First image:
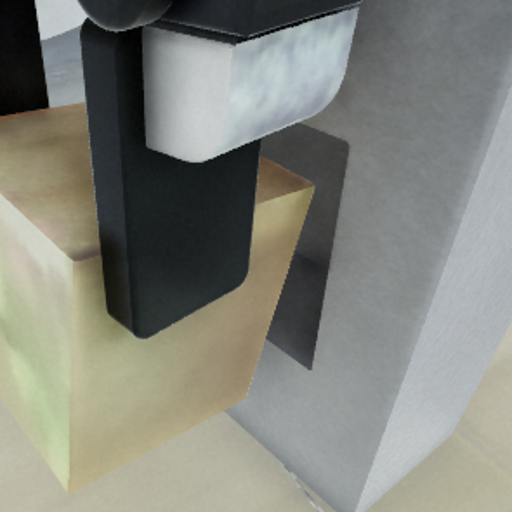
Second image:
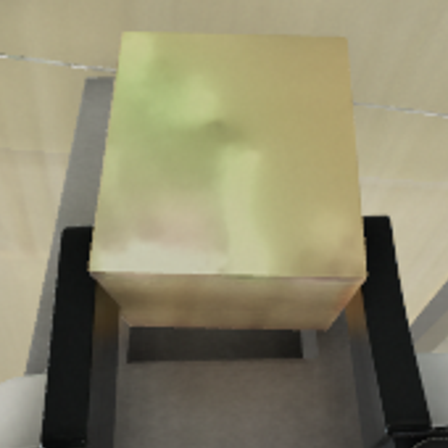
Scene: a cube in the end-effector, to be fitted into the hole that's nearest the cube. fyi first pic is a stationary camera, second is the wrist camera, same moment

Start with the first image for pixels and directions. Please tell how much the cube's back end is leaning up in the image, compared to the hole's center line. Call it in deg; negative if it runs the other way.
9.0

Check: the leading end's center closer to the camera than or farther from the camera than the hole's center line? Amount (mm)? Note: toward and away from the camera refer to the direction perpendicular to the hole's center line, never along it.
farther, 7.7 mm

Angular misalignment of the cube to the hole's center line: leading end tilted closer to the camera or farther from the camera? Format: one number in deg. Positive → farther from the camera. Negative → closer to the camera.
9.5

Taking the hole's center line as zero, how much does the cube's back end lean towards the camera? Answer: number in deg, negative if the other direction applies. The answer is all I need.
9.5

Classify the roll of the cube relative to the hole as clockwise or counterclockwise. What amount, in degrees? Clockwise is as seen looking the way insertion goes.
clockwise, 2.6 degrees

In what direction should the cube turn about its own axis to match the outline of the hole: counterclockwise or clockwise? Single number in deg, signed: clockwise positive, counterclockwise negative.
-2.6

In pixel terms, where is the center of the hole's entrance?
(232, 223)

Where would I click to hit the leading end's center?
(196, 249)

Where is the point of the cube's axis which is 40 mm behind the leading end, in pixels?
(31, 307)

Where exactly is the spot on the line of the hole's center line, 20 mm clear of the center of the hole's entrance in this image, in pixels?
(155, 268)

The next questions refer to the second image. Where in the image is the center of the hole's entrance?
(213, 259)

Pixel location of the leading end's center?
(231, 226)

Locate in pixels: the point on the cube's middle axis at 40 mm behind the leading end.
(231, 155)

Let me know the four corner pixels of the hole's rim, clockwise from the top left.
(127, 180), (297, 177), (319, 357), (106, 363)

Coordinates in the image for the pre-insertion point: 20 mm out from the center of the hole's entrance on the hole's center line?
(211, 215)

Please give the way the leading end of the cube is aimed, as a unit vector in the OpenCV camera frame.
[-0.01, 0.46, 0.89]

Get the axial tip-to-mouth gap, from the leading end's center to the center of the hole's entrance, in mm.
6.0 mm

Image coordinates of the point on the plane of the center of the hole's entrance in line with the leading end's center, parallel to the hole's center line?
(231, 238)

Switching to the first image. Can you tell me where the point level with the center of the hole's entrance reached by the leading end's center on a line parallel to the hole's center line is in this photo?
(216, 237)

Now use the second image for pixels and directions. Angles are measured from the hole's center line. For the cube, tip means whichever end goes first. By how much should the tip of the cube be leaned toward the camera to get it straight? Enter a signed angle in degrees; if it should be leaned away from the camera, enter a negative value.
13.1°

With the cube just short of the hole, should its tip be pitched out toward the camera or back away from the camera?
Out toward the camera
